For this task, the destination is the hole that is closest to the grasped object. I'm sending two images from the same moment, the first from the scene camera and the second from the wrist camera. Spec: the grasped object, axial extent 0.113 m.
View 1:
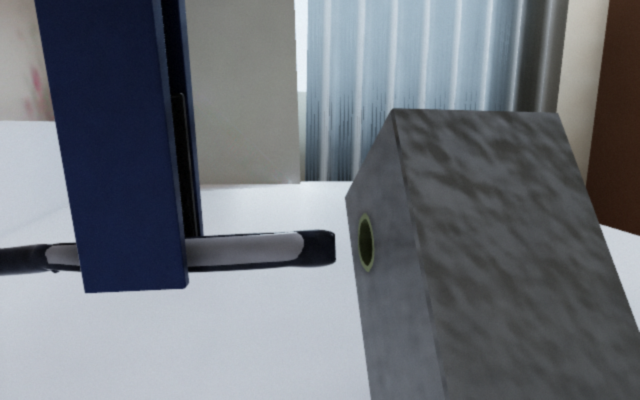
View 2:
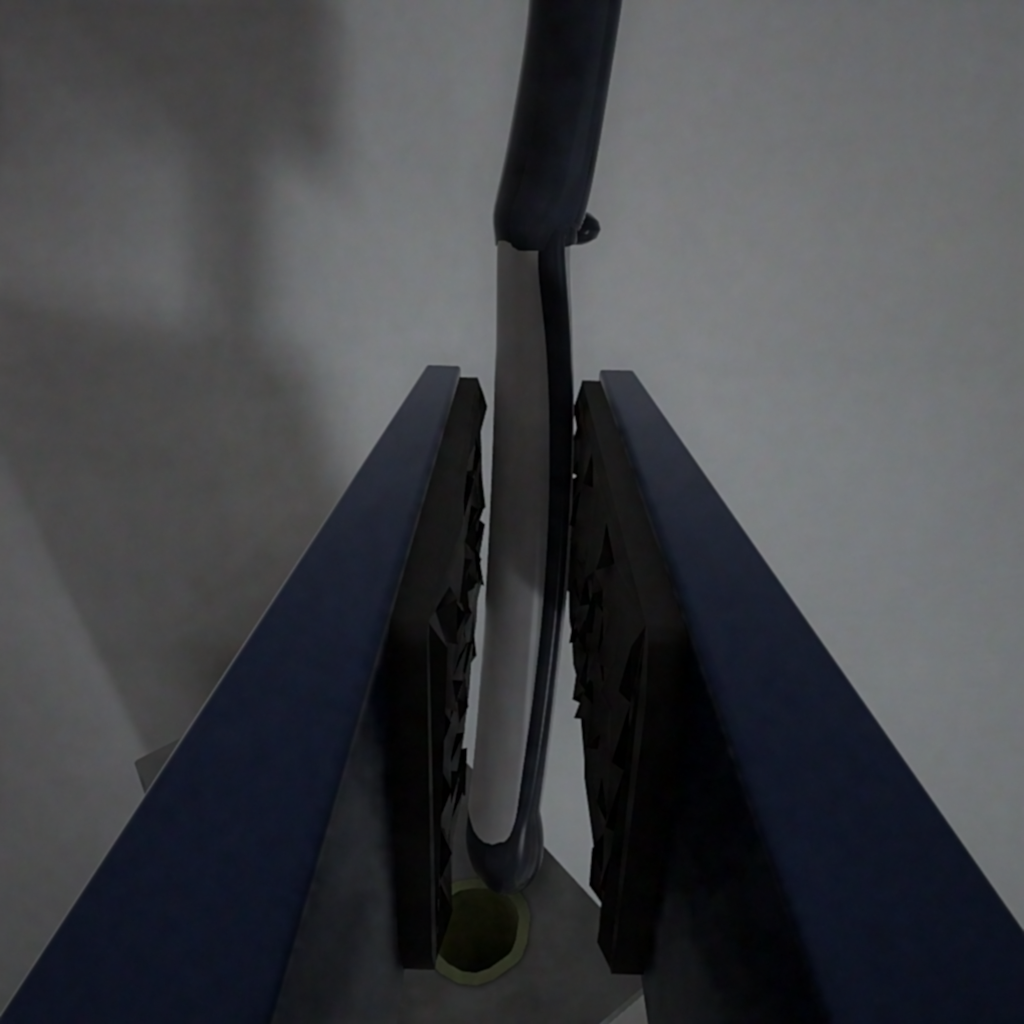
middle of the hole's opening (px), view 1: (365, 242)
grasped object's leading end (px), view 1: (335, 247)
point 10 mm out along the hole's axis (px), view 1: (329, 243)
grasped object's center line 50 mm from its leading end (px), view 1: (159, 253)
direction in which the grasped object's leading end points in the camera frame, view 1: [1.00, -0.04, -0.02]
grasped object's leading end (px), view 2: (502, 871)
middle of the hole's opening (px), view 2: (474, 927)
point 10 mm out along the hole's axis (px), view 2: (460, 878)
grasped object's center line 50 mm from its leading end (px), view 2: (521, 536)
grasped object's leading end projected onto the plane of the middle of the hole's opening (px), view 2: (511, 906)
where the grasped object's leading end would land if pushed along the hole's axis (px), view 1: (359, 246)
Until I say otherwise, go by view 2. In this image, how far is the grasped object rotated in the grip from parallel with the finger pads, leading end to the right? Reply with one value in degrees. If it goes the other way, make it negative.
-1
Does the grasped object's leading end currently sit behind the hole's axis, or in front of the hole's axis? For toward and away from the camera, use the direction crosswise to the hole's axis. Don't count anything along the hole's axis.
behind
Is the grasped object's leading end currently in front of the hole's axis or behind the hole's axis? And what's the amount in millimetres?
behind, 1 mm
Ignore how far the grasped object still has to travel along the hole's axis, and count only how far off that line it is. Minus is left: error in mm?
6 mm
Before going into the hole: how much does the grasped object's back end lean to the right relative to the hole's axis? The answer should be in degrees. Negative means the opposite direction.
+13
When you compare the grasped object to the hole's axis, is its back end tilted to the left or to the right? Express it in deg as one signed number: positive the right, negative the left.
+13
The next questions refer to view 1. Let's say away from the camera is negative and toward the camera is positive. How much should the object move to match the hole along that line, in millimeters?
+6 mm
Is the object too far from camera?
Yes
